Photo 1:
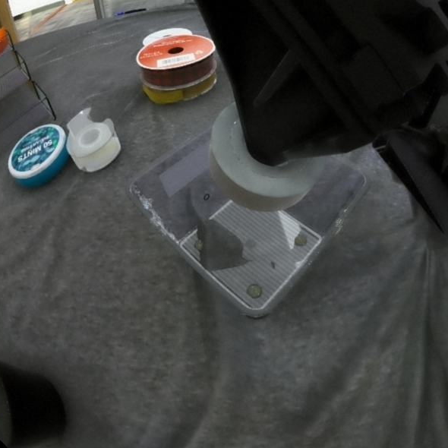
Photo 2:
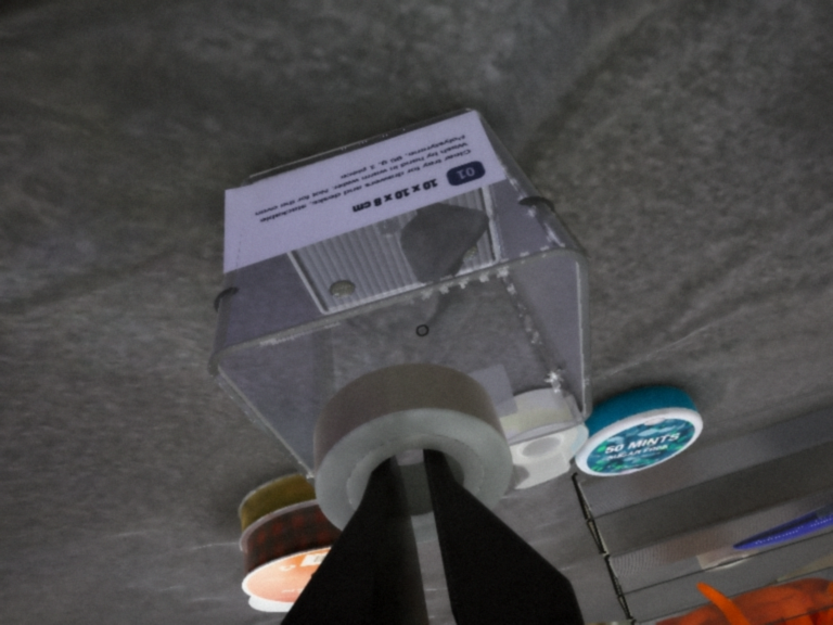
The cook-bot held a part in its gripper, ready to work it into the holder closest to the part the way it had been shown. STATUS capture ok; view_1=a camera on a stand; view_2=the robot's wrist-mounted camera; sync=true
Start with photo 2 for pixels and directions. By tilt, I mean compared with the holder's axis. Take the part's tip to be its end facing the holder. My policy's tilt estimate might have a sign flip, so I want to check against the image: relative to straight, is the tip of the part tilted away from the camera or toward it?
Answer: The tip is tilted away from the camera.
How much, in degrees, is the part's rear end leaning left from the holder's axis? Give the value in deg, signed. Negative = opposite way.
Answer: 1
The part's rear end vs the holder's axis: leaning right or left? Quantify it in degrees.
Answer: 1 deg left
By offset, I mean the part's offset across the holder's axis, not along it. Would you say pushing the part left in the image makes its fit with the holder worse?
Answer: Yes
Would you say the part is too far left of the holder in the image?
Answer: Yes
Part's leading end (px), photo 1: (262, 161)
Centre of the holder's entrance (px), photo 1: (248, 183)
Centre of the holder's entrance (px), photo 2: (429, 396)
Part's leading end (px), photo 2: (406, 433)
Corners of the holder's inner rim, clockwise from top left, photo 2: (207, 360), (578, 248), (586, 421), (328, 495)
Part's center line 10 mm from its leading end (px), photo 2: (411, 459)
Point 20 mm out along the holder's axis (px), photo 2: (443, 456)
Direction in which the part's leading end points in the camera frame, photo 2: [-0.14, -0.58, 0.80]
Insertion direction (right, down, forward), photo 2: [-0.20, -0.78, 0.60]
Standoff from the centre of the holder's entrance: 10.8 mm
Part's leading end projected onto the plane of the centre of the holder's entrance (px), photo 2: (400, 401)
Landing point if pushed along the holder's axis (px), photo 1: (262, 175)
